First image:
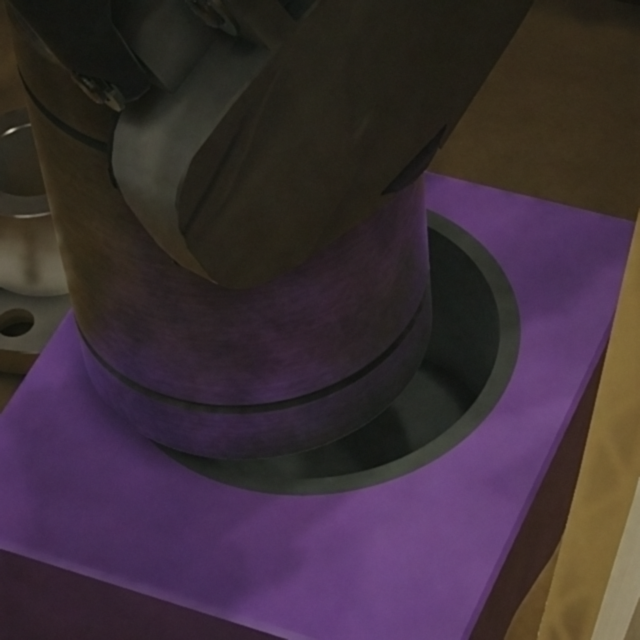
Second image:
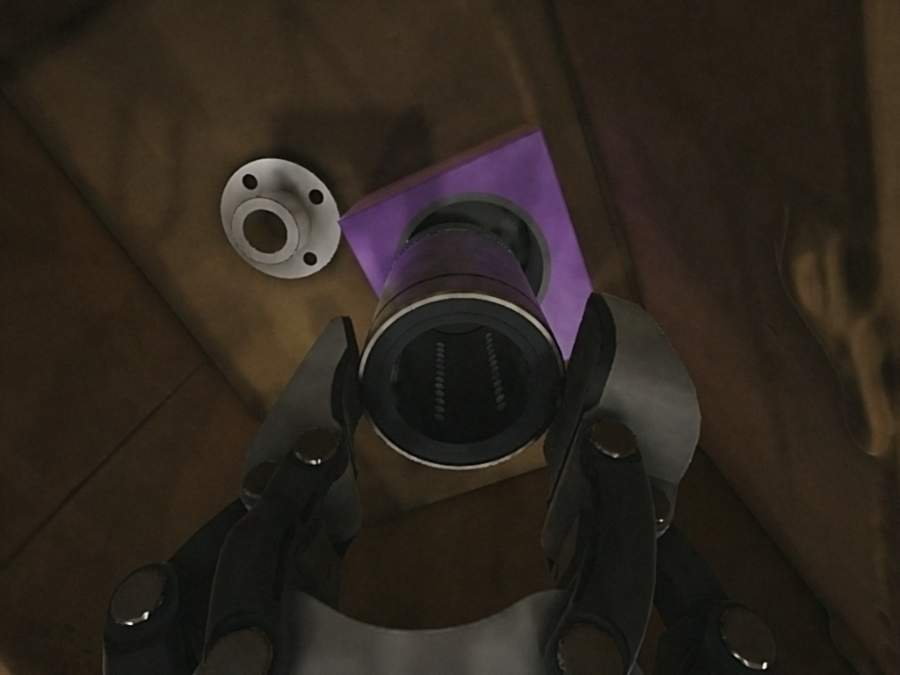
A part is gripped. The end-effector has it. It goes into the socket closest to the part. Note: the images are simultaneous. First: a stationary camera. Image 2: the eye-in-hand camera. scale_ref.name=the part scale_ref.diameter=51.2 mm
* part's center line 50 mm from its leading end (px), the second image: (459, 351)
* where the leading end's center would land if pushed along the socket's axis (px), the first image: (258, 334)
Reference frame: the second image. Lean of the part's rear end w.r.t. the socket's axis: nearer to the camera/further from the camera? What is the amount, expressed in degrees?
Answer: further, 0.1 degrees
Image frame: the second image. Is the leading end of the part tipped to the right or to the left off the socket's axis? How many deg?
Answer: left, 0.8 degrees
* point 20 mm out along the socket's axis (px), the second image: (474, 292)
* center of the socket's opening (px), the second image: (471, 273)
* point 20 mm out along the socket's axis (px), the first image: (303, 239)
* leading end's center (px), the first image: (257, 324)
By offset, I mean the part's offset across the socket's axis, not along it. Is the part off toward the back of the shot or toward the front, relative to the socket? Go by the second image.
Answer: Toward the back
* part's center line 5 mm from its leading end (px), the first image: (253, 301)
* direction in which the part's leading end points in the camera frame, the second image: [-0.01, -0.44, 0.90]
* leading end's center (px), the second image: (455, 290)
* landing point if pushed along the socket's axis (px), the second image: (455, 288)
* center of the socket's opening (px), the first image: (315, 334)
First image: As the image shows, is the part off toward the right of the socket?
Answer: No
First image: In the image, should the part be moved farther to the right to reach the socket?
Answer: Yes
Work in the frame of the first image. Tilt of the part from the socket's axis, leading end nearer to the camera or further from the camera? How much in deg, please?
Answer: further, 0.7 degrees
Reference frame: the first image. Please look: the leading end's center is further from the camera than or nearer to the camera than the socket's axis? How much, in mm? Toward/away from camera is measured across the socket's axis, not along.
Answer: further, 1.5 mm
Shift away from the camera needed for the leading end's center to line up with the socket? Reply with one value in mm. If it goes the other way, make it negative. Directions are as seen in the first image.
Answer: -1.5
